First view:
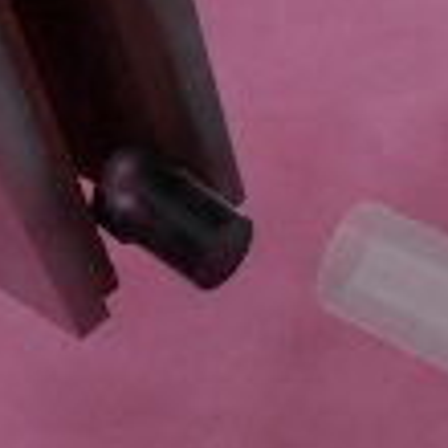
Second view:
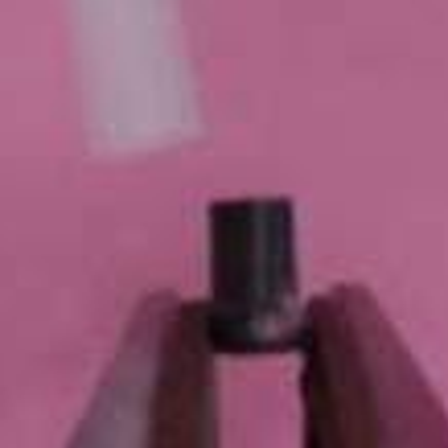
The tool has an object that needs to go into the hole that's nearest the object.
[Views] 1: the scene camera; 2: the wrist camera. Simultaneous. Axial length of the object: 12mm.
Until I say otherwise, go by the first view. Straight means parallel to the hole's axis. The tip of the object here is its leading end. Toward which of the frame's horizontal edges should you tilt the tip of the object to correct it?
Toward the top edge
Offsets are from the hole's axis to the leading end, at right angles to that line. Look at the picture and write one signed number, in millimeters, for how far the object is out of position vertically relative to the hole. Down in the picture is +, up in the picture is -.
+4.4 mm
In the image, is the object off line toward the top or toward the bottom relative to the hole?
Toward the bottom
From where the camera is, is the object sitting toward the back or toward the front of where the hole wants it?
front
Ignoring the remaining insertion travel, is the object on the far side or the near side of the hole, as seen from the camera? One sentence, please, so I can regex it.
It is on the near side.
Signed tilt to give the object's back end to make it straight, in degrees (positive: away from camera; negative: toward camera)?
-4.1°
